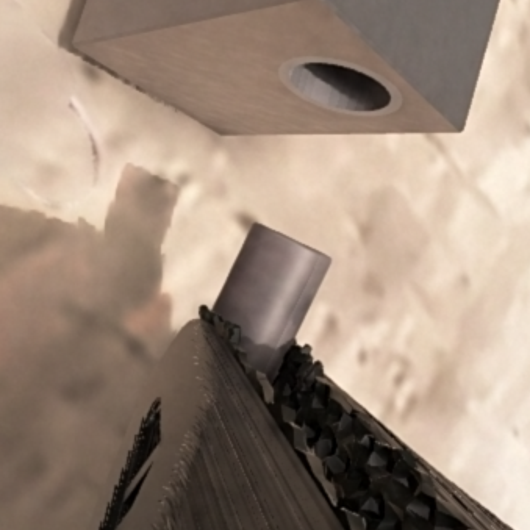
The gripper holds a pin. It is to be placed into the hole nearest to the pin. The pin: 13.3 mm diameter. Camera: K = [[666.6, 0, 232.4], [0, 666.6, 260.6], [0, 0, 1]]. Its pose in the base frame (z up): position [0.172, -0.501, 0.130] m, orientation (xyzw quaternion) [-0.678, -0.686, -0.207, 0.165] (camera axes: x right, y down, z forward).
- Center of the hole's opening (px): (339, 88)
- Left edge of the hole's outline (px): (289, 74)
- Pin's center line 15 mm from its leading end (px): (250, 328)
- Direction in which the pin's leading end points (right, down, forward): [0.43, -0.90, -0.05]
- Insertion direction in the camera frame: [0.30, -0.95, 0.11]
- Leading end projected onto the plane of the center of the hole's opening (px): (339, 89)
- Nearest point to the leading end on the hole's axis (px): (293, 239)
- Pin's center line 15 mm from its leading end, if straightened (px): (264, 334)
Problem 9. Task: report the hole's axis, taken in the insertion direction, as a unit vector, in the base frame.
[-0.95, 0.31, 0.00]
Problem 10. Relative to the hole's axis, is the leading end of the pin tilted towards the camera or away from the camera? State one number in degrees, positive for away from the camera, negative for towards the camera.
-9
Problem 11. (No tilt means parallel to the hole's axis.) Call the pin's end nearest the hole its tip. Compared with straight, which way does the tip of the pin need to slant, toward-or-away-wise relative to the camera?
Away from the camera
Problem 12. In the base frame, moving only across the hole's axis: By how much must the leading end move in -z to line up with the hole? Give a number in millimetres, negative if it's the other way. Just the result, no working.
-0.4
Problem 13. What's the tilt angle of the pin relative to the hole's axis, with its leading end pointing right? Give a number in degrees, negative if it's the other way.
+9
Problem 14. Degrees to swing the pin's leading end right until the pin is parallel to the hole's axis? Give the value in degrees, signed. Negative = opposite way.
-9
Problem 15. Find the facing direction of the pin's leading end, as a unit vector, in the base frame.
[-0.91, 0.35, 0.21]
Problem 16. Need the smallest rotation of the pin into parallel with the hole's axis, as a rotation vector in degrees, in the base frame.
[-4, -11, 3]
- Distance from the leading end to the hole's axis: 0.5 mm
